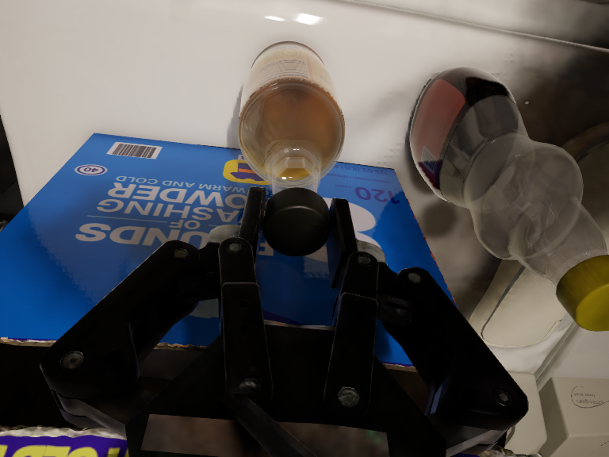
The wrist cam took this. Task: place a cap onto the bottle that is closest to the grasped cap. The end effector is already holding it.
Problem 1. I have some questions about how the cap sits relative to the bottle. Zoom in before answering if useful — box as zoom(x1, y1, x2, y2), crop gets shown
zoom(240, 140, 370, 270)
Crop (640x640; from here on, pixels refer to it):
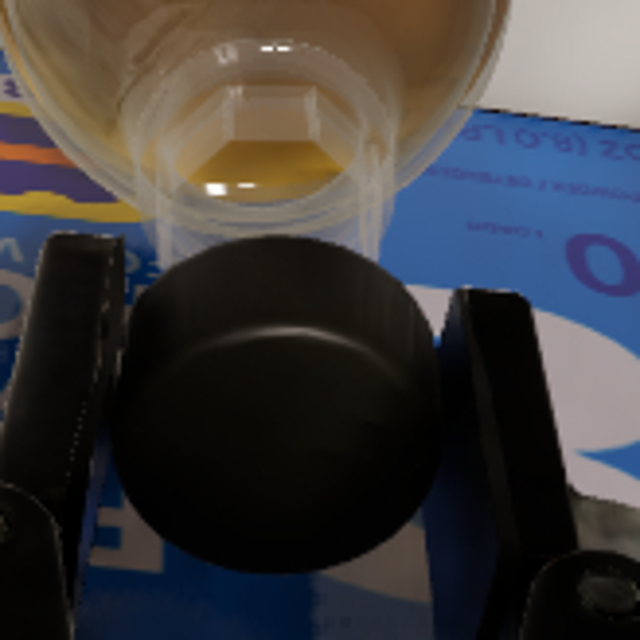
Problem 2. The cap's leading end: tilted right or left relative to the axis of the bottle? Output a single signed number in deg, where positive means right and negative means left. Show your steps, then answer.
Leading end at (276, 370)
10 mm back along its center line: (277, 436)
If it were straight, that would be at (279, 431)
The difference has a component of 2.5 px left
At about 11.27 px/mm, that's 2.5 / 11.27 = 0.2 mm
Its tail end leans asin(0.2 / 10) = 1° that way, so its leading end points right
Final answer: 1
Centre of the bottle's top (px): (270, 230)
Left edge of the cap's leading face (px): (113, 377)
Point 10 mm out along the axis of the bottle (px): (273, 279)
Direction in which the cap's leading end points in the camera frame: [-0.03, -0.61, 0.79]
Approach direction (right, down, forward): [-0.05, -0.57, 0.82]
